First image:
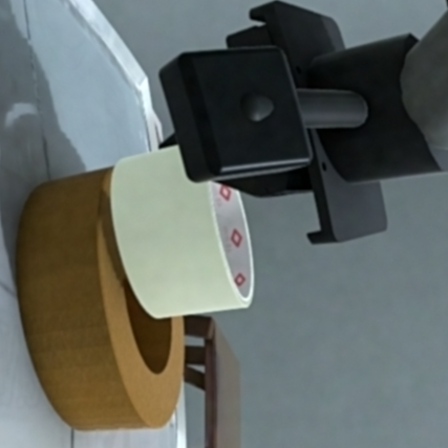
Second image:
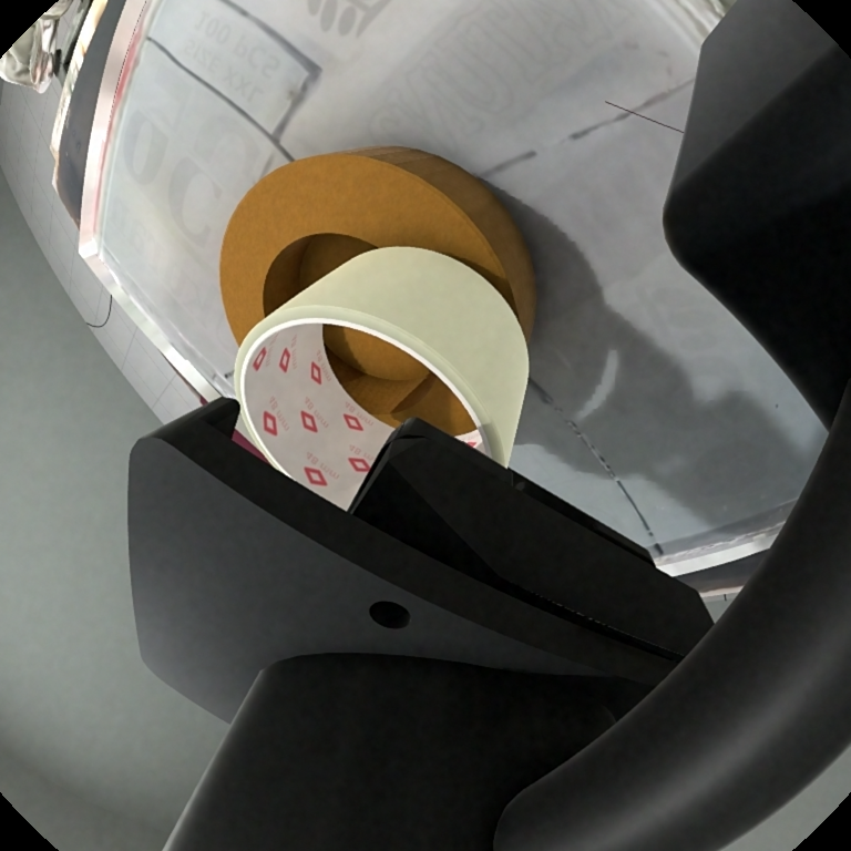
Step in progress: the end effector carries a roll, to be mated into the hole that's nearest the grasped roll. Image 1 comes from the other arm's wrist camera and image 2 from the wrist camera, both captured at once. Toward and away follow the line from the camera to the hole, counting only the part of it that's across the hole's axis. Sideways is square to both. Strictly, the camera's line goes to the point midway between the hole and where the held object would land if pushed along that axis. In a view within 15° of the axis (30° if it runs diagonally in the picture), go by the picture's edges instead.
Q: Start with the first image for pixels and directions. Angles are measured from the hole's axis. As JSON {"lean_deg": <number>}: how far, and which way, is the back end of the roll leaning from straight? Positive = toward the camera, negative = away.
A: {"lean_deg": 2}
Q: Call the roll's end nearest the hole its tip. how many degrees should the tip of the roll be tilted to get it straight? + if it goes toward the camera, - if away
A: +2°
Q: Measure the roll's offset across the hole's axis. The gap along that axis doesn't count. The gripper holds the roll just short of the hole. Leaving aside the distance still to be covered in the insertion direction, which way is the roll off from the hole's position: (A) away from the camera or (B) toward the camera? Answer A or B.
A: B
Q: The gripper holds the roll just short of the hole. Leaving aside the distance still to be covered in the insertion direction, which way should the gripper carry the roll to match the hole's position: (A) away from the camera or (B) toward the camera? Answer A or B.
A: A
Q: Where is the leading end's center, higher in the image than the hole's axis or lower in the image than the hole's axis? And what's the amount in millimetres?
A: Higher, 30.9 mm
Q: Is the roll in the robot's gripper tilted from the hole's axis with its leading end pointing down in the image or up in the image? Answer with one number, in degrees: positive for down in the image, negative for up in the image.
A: 1
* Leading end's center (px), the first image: x=144, y=237
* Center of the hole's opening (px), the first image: x=149, y=295
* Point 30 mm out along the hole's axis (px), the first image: x=201, y=289
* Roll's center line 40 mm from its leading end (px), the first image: x=217, y=224
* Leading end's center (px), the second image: x=412, y=358
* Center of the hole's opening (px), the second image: x=342, y=333
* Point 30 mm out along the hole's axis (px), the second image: x=300, y=374
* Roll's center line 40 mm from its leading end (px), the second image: x=364, y=428
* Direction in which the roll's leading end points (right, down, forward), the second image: [0.32, -0.64, 0.70]
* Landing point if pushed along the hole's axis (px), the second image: x=419, y=348
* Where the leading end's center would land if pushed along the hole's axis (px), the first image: x=131, y=239
